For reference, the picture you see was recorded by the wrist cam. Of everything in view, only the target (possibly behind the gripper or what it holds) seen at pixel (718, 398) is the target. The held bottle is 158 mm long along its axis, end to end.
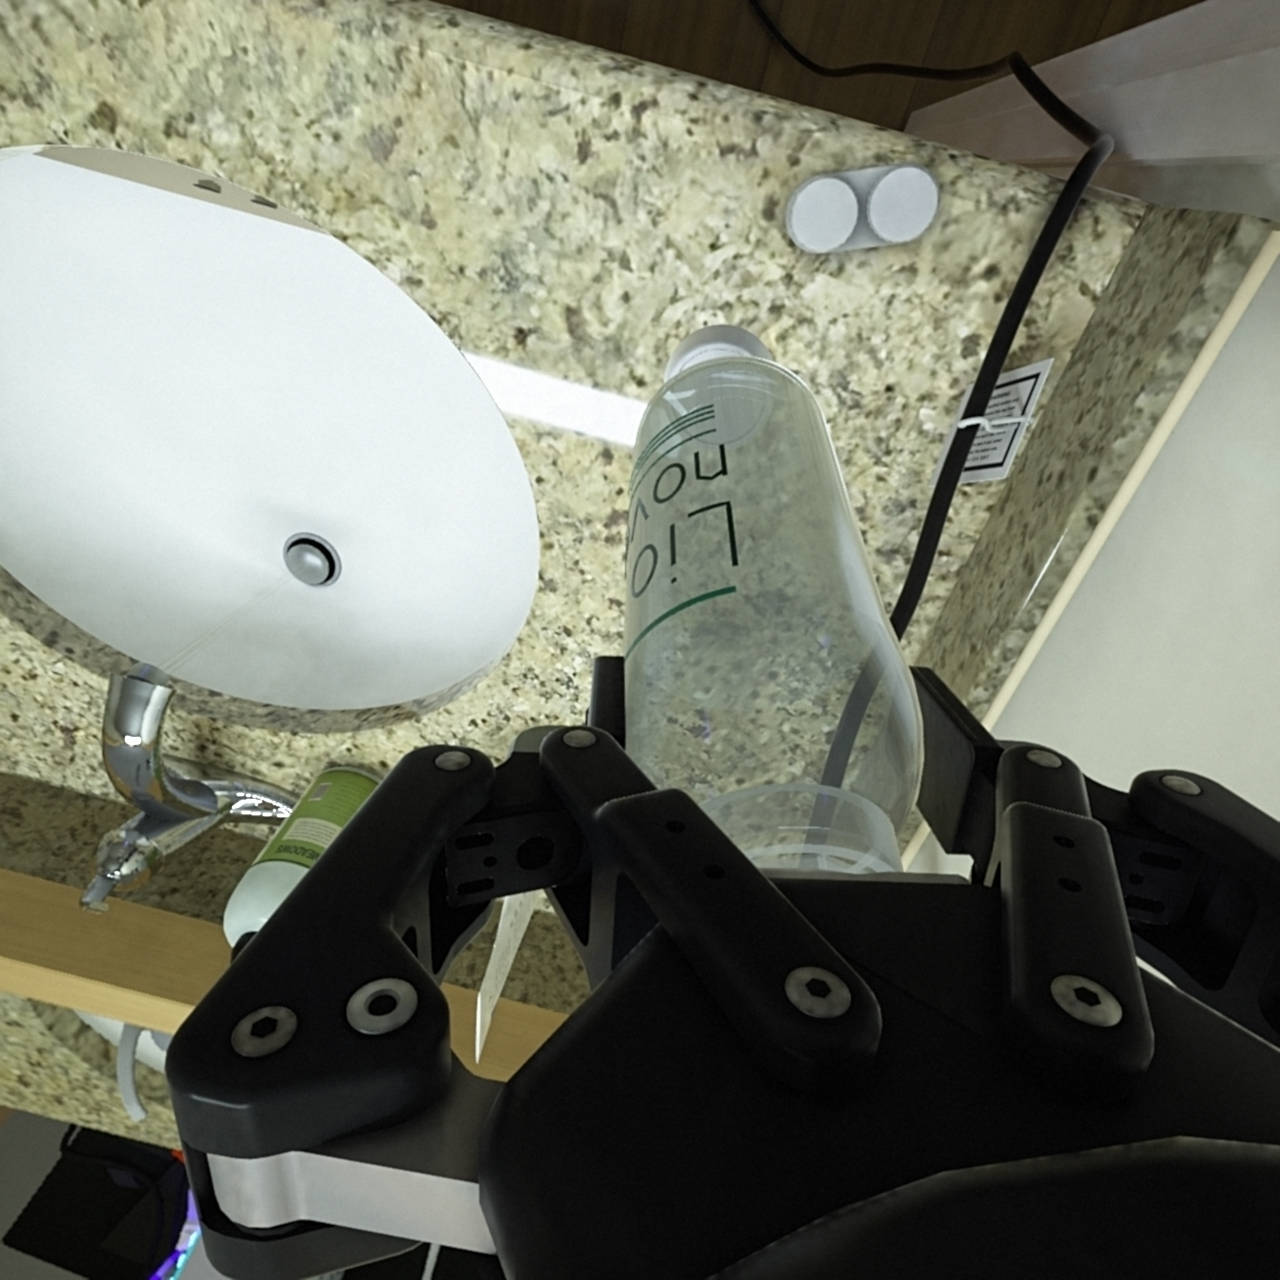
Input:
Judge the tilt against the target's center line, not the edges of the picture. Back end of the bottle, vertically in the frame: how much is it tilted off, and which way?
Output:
16°, down
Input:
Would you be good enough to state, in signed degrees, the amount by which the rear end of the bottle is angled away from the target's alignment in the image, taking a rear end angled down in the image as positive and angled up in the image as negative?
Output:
+16°
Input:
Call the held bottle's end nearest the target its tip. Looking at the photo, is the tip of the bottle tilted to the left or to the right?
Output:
To the left.
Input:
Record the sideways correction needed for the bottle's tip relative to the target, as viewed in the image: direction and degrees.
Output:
Right, 6°
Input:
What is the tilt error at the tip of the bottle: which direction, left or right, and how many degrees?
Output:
Left, 6°
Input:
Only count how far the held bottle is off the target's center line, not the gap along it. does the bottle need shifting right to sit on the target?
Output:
no
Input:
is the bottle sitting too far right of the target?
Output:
yes
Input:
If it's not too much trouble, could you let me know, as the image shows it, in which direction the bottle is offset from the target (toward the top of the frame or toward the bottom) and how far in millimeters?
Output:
Toward the bottom of the frame, 9 mm
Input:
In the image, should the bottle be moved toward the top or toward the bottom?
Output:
Top
